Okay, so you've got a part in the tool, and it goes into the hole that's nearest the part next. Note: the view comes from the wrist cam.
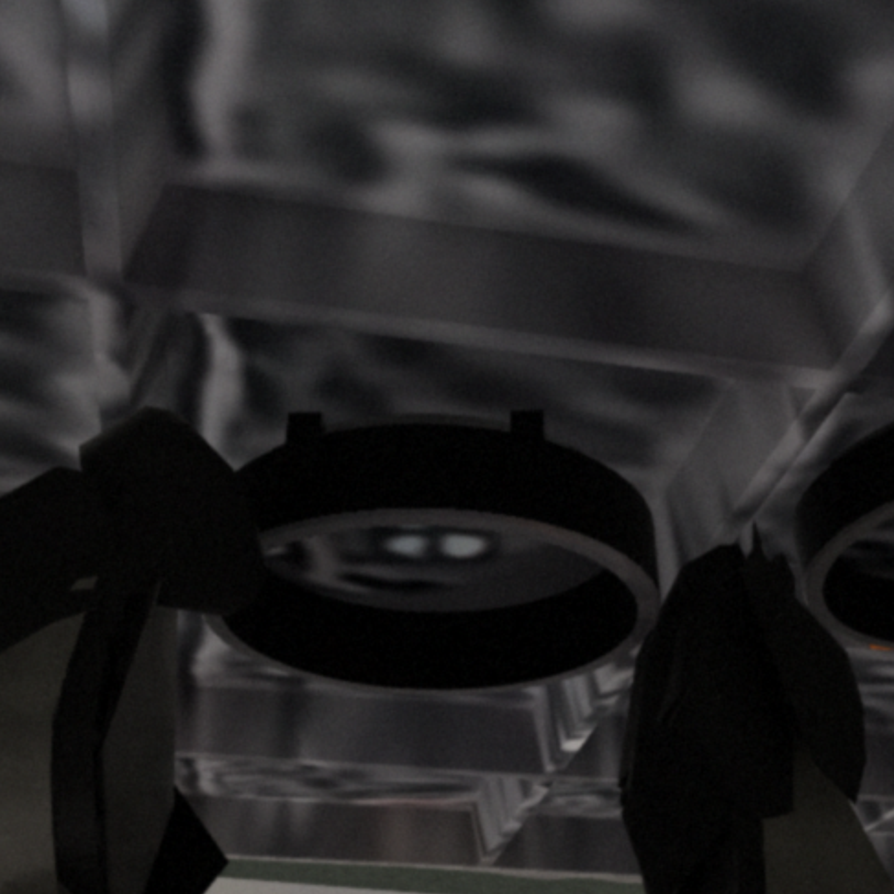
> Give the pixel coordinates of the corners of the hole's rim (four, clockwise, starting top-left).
(122, 302), (818, 388), (645, 629), (140, 586)

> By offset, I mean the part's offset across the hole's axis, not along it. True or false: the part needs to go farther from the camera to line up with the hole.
True

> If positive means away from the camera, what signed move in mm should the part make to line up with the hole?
+3 mm

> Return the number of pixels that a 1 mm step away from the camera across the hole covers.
4.7

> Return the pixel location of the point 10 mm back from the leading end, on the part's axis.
(430, 601)

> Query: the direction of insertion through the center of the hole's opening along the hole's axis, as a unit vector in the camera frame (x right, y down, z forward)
[-0.01, -0.79, 0.61]

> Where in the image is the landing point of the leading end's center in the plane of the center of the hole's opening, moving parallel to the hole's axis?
(433, 486)

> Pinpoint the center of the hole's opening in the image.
(437, 499)

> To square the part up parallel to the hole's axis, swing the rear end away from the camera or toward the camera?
Toward

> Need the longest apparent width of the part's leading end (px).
411 px

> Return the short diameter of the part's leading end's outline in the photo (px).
192 px

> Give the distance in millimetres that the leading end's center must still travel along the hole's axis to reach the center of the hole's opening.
4 mm

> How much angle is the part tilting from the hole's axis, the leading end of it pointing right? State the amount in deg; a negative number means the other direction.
0

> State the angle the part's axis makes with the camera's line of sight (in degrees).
63°

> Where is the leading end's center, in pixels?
(433, 514)

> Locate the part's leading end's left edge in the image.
(227, 509)

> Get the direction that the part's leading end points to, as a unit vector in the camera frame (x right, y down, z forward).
[0.00, -0.83, 0.56]
